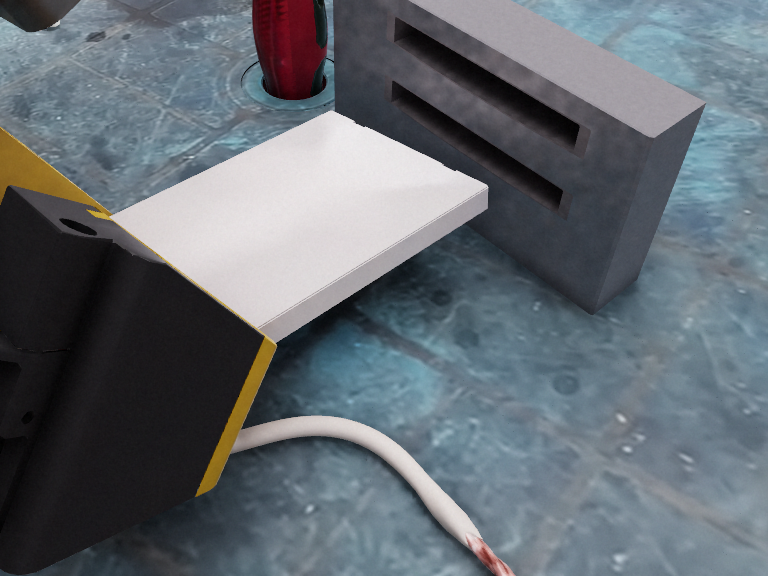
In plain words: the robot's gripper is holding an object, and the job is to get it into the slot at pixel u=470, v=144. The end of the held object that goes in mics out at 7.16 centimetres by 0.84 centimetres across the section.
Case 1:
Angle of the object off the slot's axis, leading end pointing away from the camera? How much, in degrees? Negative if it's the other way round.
+2

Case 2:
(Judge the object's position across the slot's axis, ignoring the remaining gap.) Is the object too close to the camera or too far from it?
Too far

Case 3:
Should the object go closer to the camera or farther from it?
Closer

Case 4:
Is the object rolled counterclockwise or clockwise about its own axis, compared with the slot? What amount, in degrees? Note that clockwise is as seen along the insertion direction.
counterclockwise, 10 degrees

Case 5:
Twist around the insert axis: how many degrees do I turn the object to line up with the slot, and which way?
10°, clockwise

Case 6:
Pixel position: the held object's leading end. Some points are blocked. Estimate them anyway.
x=405, y=154

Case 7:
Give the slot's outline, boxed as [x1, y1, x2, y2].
[391, 84, 562, 209]

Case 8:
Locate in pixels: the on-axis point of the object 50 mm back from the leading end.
x=281, y=222

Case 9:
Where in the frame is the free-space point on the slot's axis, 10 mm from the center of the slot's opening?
x=447, y=156

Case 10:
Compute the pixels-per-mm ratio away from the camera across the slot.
2.0

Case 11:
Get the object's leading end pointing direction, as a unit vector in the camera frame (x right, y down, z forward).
[0.73, -0.47, 0.50]

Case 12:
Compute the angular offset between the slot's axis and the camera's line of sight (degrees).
52 degrees

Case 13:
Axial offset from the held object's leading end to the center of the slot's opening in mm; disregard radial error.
16 mm

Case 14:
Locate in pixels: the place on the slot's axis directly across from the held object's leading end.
x=434, y=164

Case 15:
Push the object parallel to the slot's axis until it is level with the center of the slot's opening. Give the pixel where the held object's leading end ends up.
x=440, y=134
